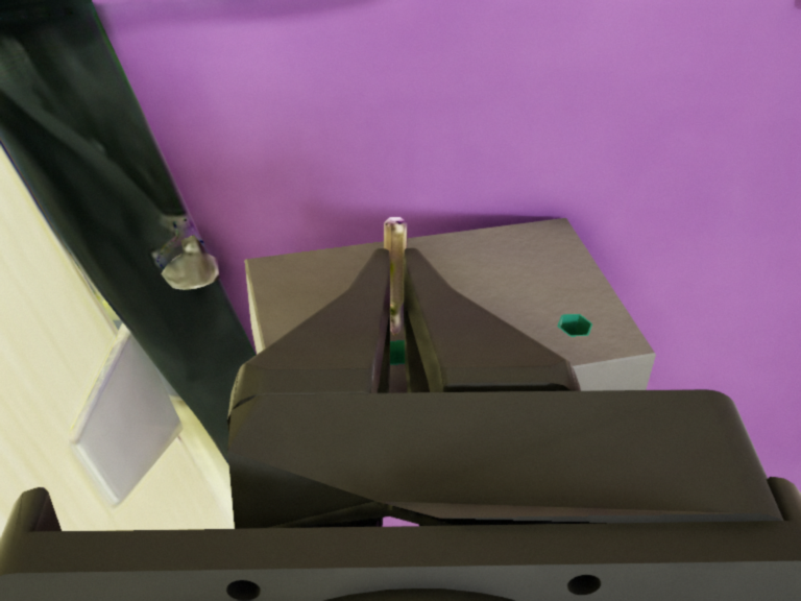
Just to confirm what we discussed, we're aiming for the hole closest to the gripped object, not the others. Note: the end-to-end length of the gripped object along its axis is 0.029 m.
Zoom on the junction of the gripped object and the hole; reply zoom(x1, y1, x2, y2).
zoom(290, 170, 500, 380)
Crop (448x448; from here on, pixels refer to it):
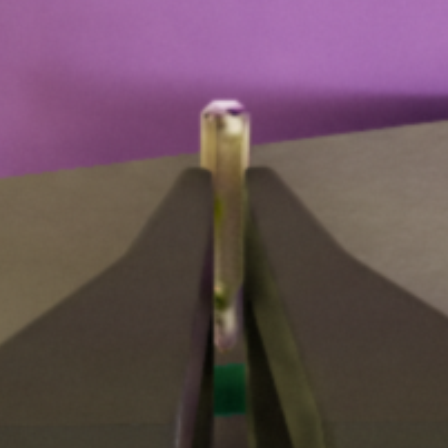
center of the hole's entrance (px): (229, 389)
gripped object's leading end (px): (225, 350)
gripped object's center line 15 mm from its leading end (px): (225, 231)
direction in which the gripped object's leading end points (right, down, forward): [-0.01, 0.84, 0.55]
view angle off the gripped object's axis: 54.8°
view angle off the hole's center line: 46.2°
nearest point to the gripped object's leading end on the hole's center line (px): (230, 363)
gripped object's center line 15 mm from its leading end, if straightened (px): (228, 242)
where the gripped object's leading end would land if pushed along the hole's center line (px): (224, 376)
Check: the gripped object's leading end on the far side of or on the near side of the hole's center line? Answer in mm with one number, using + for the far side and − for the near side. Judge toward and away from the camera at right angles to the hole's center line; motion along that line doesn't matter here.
2.0
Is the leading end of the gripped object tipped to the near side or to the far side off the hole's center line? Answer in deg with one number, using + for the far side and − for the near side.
-7.5
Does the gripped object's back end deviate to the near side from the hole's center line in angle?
no
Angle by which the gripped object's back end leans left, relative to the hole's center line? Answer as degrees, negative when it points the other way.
1.4
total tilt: 7.6°
